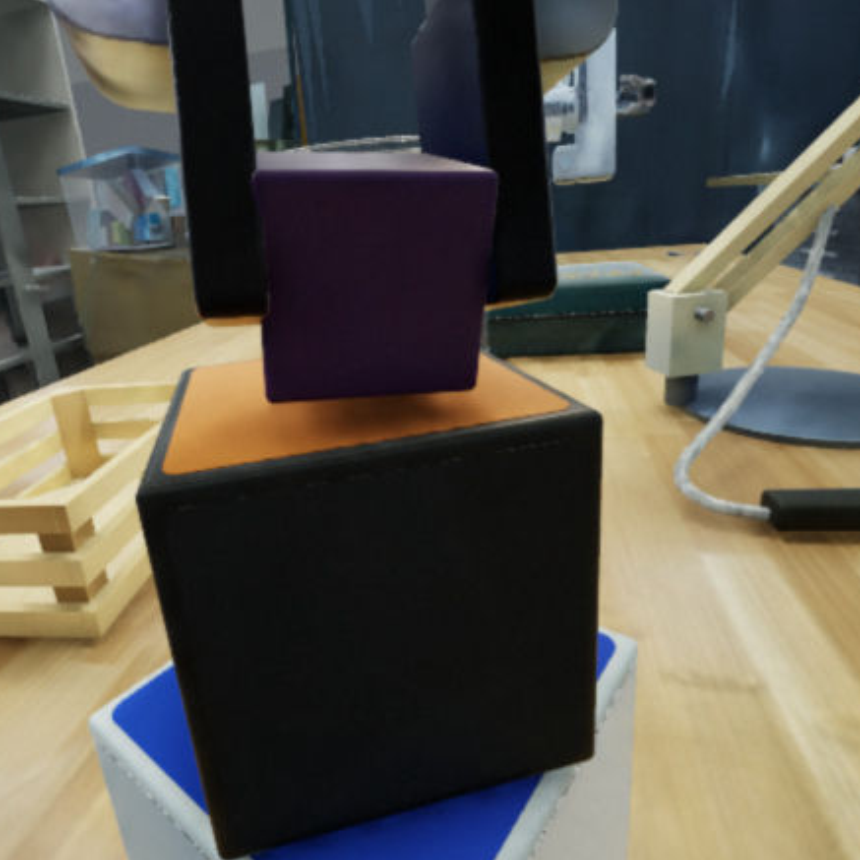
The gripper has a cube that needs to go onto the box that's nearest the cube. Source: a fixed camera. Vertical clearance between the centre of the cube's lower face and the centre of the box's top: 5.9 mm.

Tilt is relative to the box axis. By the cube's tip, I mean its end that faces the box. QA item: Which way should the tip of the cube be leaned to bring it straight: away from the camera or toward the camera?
The tip should be leaned 9° toward the camera.
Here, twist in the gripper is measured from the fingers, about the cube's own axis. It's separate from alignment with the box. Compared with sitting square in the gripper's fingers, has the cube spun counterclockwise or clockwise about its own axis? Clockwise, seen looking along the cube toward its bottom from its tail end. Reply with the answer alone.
clockwise
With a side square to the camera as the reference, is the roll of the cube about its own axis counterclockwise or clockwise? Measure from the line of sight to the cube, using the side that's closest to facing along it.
counterclockwise
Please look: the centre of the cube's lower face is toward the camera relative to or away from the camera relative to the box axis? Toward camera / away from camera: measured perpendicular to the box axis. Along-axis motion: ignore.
toward
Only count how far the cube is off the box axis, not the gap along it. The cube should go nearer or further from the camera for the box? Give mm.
Further, 9 mm.
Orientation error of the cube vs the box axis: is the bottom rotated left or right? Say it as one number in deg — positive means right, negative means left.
-6
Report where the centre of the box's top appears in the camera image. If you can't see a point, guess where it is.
(345, 383)
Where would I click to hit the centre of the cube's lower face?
(357, 358)
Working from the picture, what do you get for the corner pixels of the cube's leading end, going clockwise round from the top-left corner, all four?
(261, 331), (422, 324), (478, 393), (265, 407)
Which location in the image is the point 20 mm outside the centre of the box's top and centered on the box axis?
(330, 250)
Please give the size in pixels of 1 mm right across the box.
6.6
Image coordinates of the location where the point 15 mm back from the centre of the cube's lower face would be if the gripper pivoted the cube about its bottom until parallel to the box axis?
(345, 245)
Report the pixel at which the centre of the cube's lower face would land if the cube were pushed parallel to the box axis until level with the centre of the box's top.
(361, 400)
